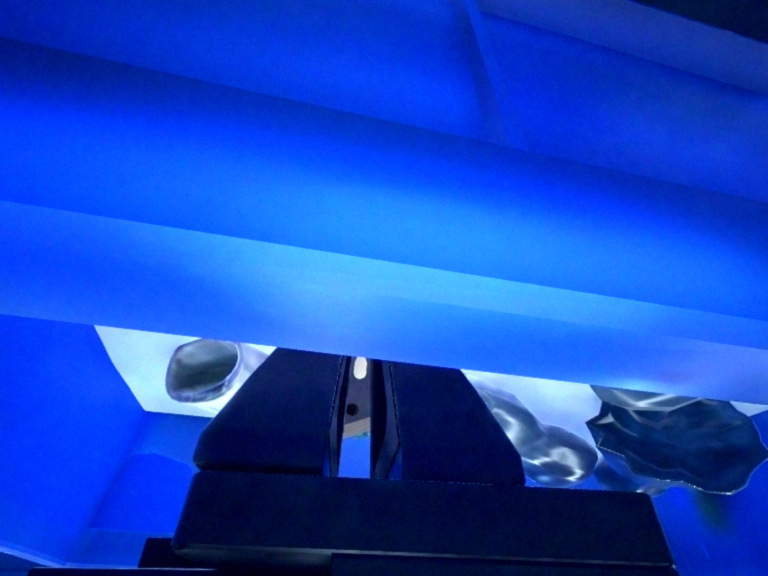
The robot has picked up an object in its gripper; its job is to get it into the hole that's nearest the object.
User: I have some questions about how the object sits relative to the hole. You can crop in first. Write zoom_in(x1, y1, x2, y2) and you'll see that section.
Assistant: zoom_in(310, 340, 410, 440)
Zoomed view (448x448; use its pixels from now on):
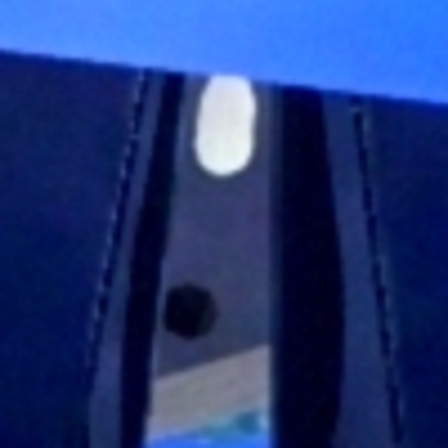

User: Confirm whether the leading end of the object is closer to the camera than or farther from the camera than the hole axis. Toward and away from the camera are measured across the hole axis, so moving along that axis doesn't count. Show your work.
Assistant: Leading end at [222, 166], hole at [189, 311]
Gap along the axis ≈ 27.6 mm
Pushed straight in, it lands at [180, 292]
Its miss has a component of 14.9 px farther from the camera
Scale that way ≈ 9.65 px/mm
Offset = 14.9 / 9.65 = 1.5 mm
=> Farther

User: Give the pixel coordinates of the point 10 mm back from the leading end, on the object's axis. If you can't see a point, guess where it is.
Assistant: [227, 106]

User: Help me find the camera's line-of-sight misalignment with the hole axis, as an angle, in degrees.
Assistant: 24°

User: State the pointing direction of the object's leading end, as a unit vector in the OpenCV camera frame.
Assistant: [-0.09, 0.66, 0.75]
